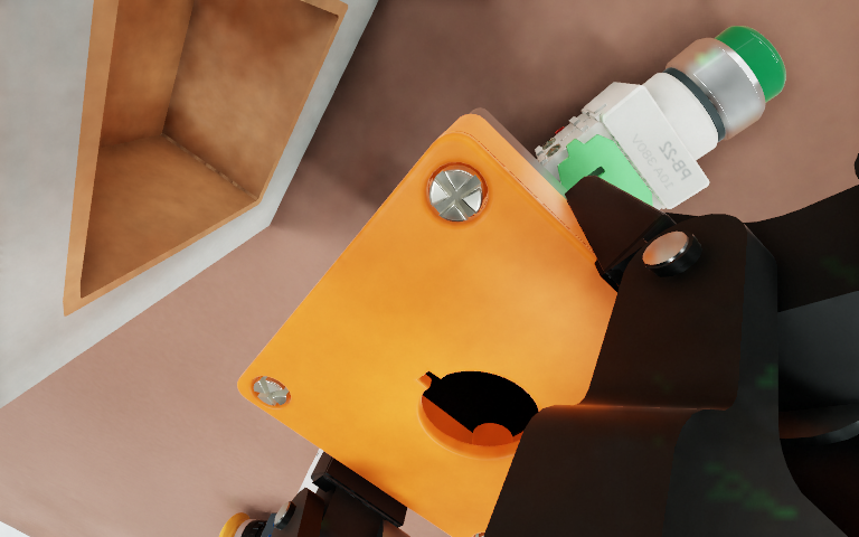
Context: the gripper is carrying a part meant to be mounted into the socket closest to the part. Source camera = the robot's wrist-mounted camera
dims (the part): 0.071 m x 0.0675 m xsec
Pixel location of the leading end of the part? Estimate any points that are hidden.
x=372, y=222
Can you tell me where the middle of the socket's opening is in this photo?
x=225, y=138
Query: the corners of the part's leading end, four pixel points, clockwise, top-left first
x=447, y=125, x=476, y=99, x=346, y=254, x=231, y=387
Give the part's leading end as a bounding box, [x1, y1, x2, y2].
[231, 99, 476, 387]
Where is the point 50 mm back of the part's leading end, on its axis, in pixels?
x=514, y=342
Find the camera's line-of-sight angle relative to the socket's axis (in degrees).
65°
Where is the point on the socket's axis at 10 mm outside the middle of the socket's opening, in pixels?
x=260, y=162
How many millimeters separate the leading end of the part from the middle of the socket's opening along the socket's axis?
42.3 mm
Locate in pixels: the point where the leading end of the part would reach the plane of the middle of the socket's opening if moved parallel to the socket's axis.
x=219, y=113
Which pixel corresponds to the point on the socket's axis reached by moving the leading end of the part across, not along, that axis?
x=364, y=235
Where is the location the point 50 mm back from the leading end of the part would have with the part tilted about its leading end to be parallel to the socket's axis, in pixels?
x=525, y=331
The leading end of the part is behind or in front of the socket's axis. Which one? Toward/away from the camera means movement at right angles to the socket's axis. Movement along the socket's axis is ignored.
In front
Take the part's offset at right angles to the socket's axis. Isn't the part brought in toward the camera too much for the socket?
Yes
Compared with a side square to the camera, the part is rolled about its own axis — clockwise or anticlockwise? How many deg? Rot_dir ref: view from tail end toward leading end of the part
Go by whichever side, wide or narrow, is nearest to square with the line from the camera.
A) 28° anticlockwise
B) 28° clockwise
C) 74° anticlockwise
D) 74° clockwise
A
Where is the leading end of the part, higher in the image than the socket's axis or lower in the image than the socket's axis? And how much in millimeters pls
Higher, 4.0 mm
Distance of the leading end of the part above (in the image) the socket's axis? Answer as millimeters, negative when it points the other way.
4.0
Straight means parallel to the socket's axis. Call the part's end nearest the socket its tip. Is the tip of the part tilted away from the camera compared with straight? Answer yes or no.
no
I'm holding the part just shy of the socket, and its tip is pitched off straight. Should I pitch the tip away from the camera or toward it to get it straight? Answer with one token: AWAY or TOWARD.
AWAY
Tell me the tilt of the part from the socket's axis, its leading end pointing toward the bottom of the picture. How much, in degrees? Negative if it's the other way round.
-5
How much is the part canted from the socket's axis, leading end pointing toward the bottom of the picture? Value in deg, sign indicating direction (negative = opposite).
-5
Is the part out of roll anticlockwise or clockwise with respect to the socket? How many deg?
Clockwise, 1°
